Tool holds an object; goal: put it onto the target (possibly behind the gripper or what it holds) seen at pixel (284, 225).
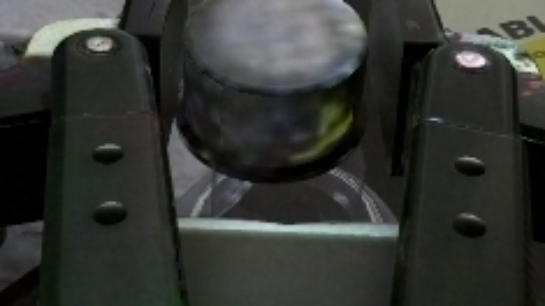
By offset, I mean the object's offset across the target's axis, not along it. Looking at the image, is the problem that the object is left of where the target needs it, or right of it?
It's left of it.
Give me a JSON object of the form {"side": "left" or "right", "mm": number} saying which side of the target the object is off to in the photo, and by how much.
{"side": "left", "mm": 3.5}
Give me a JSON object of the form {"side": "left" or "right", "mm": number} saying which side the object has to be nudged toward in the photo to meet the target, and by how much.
{"side": "right", "mm": 3.5}
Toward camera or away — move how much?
6.1 mm toward the camera.
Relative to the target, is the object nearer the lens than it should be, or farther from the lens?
Farther
